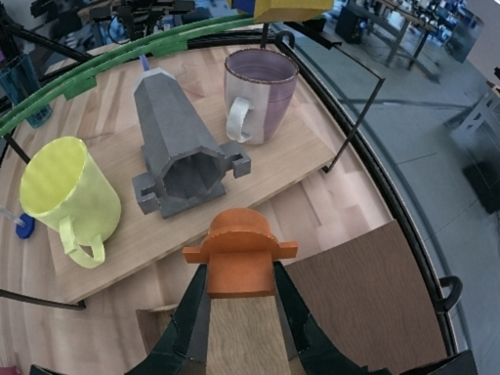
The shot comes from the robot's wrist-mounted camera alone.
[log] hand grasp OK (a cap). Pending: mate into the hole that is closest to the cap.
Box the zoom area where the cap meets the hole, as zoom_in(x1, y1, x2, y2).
zoom_in(120, 110, 360, 350)
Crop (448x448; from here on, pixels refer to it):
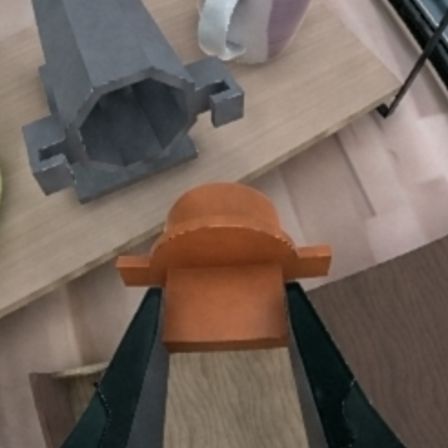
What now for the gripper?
Tilt the cap's rear end 22.0° right and 19.1° away from the camera, pivoting on its leading end. Move the cap 12 mm left and 16 mm towards the camera. Then guide it straight in.
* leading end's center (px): (223, 219)
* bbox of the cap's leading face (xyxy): [168, 180, 277, 251]
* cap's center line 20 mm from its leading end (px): (224, 268)
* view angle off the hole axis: 48.9°
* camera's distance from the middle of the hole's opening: 15.3 cm
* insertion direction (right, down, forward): [-0.47, -0.71, 0.53]
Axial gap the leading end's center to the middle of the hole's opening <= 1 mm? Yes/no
no
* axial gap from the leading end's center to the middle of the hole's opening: 41 mm
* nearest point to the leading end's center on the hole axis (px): (180, 217)
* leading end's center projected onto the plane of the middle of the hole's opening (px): (176, 135)
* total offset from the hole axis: 20 mm
